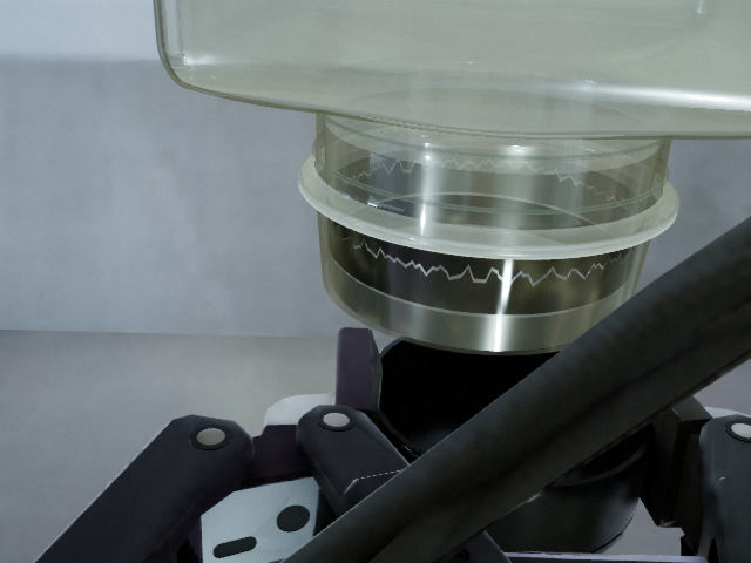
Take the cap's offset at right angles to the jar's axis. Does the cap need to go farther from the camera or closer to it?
Closer to the camera, by 14 mm.
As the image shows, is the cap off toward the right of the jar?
Yes
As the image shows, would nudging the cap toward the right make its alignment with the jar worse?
Yes
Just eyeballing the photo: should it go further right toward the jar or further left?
It should go further left.
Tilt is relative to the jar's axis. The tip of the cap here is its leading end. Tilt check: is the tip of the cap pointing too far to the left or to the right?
right
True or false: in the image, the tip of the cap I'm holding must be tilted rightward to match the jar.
False
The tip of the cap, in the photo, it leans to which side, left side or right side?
right
